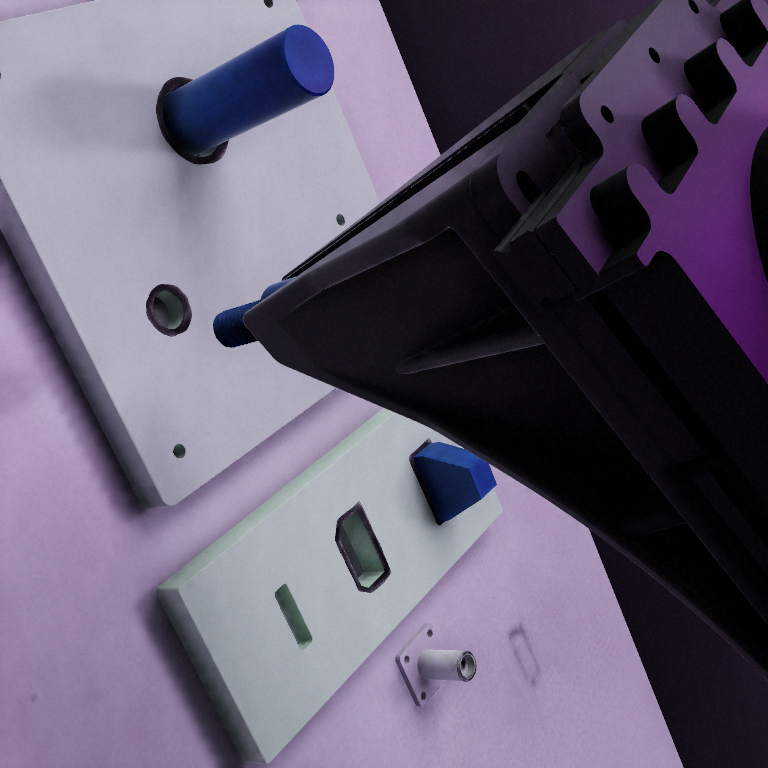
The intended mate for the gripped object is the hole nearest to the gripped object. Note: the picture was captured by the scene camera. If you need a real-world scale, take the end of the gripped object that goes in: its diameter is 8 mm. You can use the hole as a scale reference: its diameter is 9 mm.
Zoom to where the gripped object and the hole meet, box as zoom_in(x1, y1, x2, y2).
zoom_in(110, 250, 300, 440)
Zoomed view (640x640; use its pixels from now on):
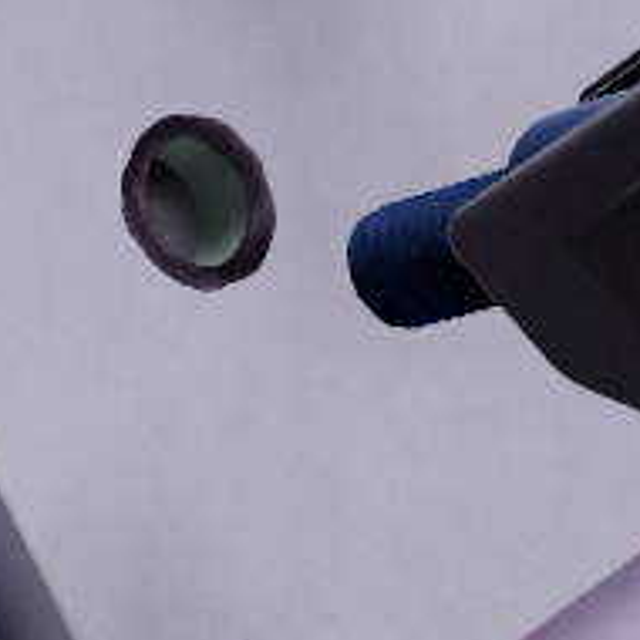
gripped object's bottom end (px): (397, 268)
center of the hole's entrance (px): (200, 201)
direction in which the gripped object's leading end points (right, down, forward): [-0.74, 0.15, 0.65]
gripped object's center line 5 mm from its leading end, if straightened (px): (447, 253)
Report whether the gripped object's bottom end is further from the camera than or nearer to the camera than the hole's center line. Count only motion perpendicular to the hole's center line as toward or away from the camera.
nearer
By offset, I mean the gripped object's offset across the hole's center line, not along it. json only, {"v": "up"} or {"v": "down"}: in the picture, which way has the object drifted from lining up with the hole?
{"v": "down"}
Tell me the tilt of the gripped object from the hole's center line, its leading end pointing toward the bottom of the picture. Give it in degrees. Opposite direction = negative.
+0.1
